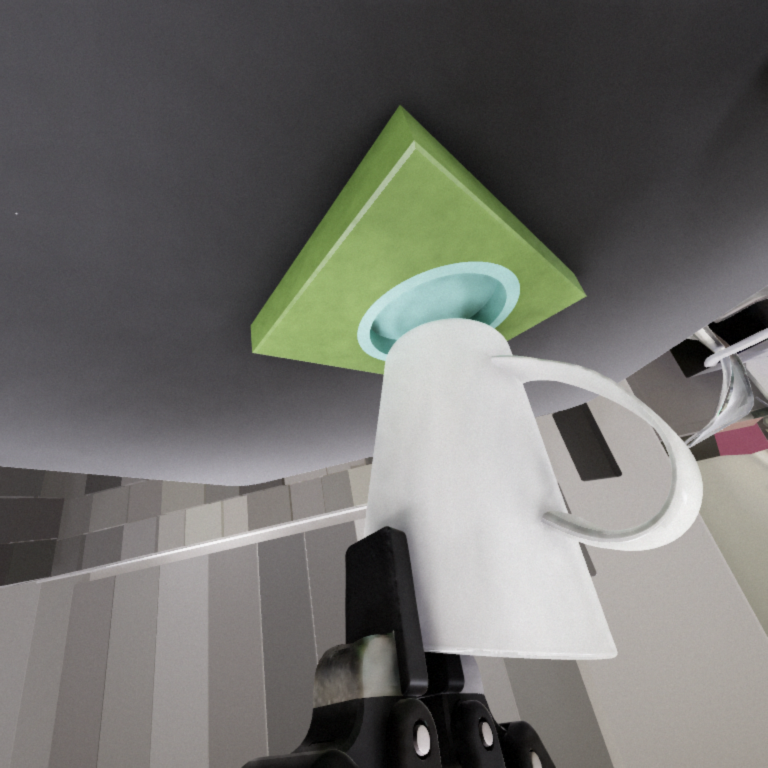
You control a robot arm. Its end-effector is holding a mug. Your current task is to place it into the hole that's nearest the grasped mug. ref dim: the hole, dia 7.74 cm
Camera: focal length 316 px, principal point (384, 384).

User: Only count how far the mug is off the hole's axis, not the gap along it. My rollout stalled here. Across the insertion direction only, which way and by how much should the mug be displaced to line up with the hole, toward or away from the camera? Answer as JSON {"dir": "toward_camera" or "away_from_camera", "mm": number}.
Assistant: {"dir": "toward_camera", "mm": 14.3}
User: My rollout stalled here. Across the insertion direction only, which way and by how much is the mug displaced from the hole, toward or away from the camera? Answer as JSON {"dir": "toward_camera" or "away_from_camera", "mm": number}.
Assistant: {"dir": "away_from_camera", "mm": 14.3}
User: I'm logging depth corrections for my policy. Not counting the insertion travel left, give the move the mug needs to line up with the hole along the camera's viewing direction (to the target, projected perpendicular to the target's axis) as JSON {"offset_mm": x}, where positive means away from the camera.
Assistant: {"offset_mm": -14.3}
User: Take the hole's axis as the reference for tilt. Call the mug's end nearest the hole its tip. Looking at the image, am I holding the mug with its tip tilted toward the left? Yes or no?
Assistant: No
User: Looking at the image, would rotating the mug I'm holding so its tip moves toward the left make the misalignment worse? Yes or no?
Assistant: No
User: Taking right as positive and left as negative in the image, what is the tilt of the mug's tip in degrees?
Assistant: 9°
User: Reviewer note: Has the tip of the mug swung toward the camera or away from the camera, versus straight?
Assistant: The tip has swung 18° away from the camera.
